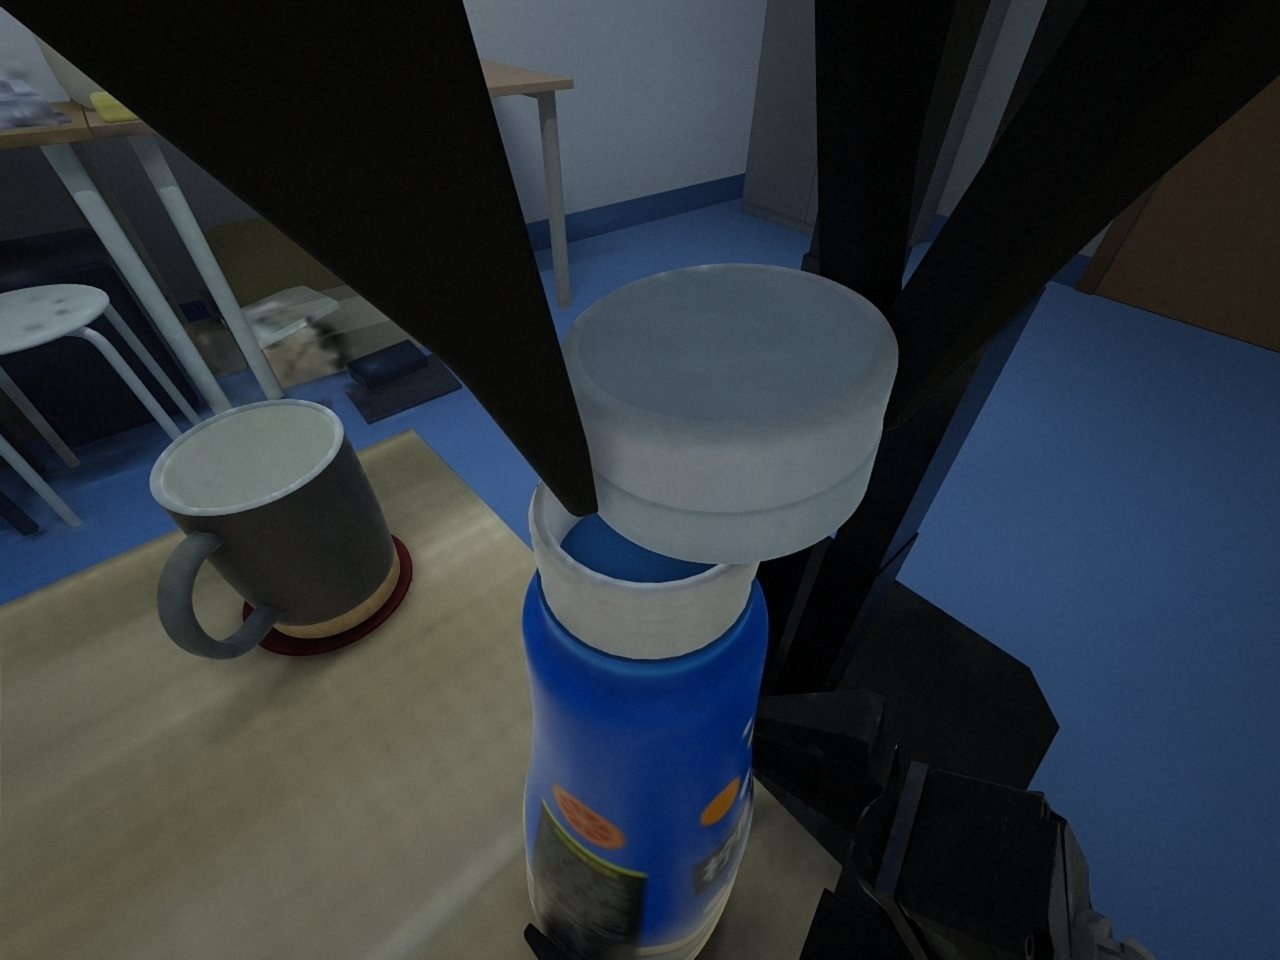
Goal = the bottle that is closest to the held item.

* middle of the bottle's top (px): (648, 498)
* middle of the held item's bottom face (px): (719, 453)
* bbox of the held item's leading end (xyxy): [581, 373, 868, 567]
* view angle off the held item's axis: 48°
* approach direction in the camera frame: [-0.01, 0.73, 0.68]
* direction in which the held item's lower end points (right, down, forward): [0.10, 0.71, 0.70]
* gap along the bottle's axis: 0.53 cm
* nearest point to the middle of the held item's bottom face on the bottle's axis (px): (649, 472)
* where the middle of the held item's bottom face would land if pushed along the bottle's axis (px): (716, 479)
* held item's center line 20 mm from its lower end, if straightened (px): (737, 327)
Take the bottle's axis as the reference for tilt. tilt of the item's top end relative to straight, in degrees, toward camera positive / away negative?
+2°
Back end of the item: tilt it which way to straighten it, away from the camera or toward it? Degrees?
Away from the camera, 2°
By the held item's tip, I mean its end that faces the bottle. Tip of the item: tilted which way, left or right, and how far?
6° to the right
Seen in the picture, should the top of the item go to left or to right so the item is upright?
right
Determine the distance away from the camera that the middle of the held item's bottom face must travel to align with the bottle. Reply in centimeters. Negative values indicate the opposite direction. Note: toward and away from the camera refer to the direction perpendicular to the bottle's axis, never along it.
-0.54
